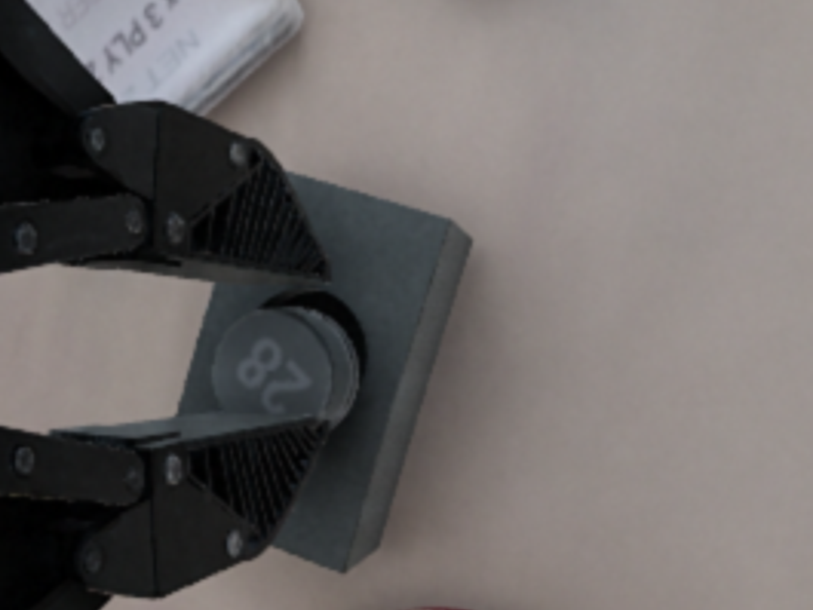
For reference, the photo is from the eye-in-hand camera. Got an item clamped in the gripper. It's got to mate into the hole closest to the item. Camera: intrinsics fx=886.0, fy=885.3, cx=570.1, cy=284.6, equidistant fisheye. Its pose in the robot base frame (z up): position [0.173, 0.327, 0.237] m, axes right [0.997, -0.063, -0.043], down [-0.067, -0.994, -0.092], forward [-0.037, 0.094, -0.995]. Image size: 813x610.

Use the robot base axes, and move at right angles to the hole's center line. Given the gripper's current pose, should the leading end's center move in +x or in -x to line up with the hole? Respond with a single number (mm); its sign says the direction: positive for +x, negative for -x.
0.0
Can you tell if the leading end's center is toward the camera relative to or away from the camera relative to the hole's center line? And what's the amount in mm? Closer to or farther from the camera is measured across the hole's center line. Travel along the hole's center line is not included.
0.3 mm toward
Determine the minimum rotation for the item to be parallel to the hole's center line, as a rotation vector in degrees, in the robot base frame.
[-2, 1, 0]
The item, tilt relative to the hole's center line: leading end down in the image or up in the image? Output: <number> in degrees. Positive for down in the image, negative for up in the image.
-1.7
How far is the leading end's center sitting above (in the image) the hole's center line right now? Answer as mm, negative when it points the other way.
-4.3
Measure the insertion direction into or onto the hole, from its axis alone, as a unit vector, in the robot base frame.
[0.00, 0.00, -1.00]
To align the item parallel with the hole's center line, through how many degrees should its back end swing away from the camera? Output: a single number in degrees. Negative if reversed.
-1.2
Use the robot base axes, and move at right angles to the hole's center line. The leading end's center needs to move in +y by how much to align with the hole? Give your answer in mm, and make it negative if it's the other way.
4.4
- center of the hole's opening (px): [302, 354]
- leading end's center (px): [298, 373]
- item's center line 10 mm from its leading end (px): [282, 374]
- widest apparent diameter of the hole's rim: 135 px
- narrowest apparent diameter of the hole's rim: 125 px
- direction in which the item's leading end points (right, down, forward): [0.06, 0.06, 1.00]
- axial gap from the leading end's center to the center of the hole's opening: 3.9 mm
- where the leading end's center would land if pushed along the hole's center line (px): [303, 373]
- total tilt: 2.1 degrees
